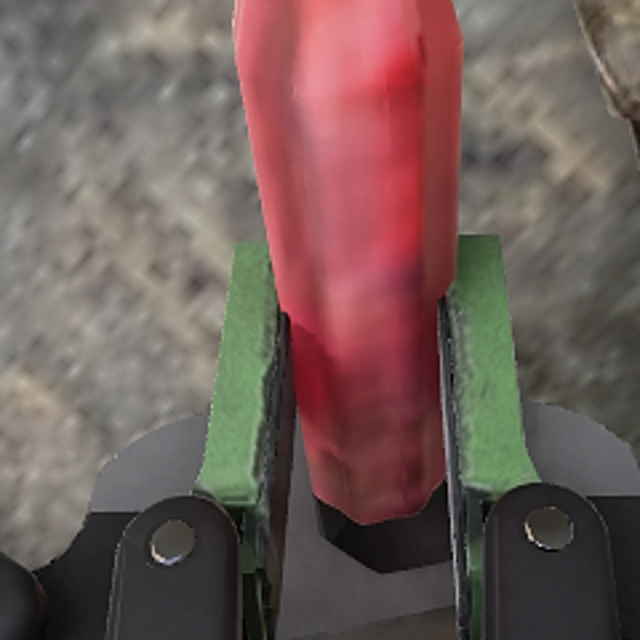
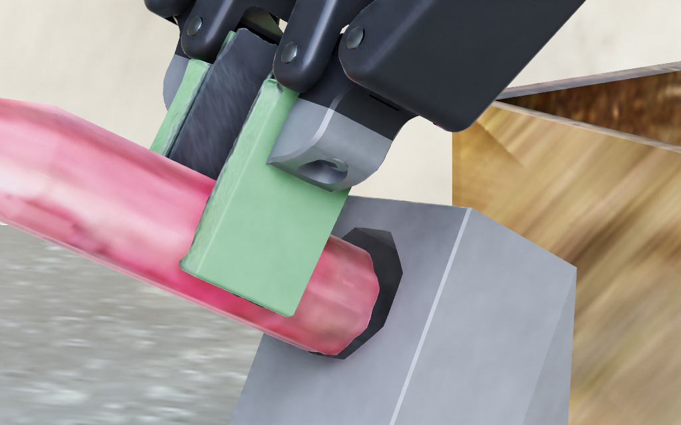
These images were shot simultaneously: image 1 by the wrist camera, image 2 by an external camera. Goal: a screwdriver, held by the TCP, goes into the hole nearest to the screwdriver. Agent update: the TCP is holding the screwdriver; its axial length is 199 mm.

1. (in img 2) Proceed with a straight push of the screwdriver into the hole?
Not yet. Tilt the screwdriver's tail end 2 degrees toward the top of the picture, pivoting on its leading end. Shift the screwdriver 3 mm toward the top of the picture and 3 mm away from the viewer. Then push it straight in.
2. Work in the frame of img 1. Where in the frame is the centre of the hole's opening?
(398, 486)
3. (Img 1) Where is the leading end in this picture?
(378, 466)
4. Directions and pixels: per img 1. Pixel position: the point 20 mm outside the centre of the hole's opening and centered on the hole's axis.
(392, 420)
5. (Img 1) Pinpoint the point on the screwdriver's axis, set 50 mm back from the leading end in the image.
(358, 249)
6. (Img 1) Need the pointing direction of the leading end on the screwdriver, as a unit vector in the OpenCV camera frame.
[0.07, 0.72, 0.69]
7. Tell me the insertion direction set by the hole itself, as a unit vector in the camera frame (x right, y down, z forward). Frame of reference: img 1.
[0.08, 0.69, 0.72]
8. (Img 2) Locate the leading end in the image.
(345, 305)
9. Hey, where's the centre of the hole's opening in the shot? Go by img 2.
(349, 292)
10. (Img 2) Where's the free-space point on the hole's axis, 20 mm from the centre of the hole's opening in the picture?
(279, 256)
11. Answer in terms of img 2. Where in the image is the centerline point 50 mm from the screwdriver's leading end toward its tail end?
(153, 220)
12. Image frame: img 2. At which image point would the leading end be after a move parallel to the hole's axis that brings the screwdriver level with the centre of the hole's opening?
(352, 308)
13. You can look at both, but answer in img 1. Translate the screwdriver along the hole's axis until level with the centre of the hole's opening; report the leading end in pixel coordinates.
(379, 472)
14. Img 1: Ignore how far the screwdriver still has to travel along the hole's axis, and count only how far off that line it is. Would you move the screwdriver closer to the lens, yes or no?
Yes
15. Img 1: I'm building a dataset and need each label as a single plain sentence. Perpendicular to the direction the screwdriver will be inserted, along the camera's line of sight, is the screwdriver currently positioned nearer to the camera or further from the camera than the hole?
It is positioned further from the camera.
